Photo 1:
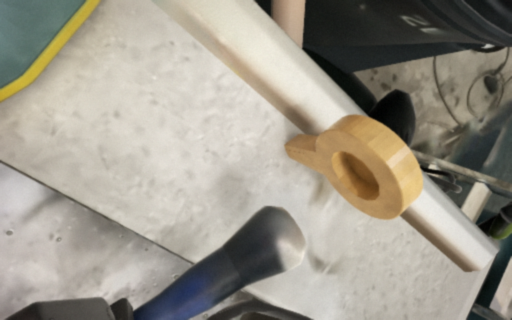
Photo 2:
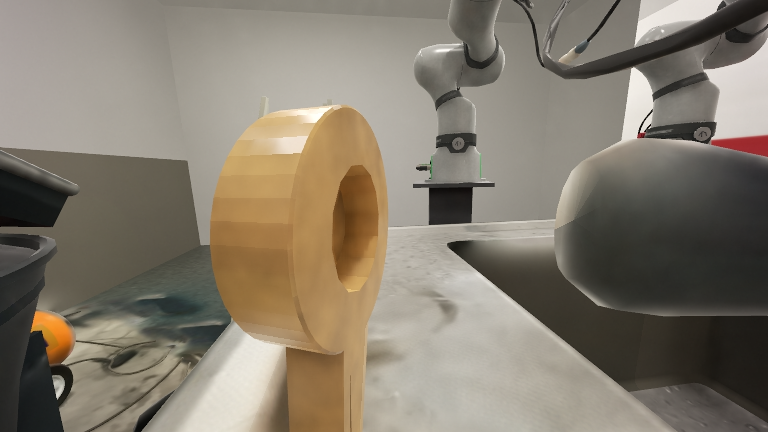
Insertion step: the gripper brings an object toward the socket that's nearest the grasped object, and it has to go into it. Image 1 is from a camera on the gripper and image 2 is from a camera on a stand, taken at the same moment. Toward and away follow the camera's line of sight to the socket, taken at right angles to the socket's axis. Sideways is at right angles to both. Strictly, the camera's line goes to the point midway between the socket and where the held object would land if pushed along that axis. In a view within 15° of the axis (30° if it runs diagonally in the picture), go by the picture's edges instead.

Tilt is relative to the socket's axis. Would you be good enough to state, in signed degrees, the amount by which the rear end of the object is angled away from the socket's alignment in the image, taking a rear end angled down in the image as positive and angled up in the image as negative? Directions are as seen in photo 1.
-7.0°
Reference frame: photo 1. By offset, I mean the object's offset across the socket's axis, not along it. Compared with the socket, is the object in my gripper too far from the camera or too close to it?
It's too close to the camera.
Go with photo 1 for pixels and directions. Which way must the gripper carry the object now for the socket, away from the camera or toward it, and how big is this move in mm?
Away from the camera, 6 mm.
